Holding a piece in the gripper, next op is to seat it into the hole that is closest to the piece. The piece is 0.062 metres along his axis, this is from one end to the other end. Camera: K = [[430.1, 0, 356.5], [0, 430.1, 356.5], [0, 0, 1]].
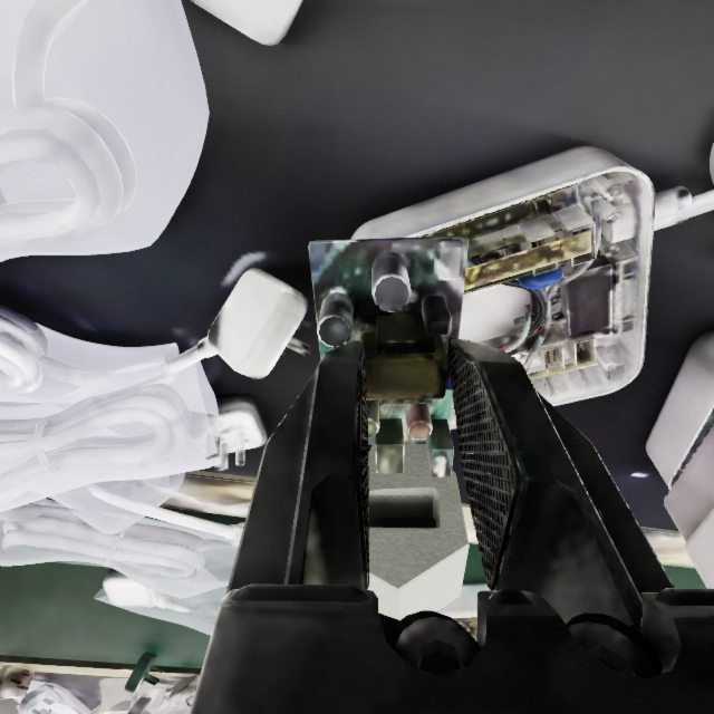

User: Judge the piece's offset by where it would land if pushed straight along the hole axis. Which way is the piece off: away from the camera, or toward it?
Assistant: toward
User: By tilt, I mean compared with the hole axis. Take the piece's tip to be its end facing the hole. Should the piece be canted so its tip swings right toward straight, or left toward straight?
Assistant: Right
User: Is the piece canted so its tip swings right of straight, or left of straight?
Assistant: Left
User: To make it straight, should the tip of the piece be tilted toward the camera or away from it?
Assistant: The tip should be tilted 7° away from the camera.
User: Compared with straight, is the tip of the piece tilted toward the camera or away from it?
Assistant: The tip is tilted 7° toward the camera.
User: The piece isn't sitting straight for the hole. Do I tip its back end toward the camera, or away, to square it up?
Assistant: Toward
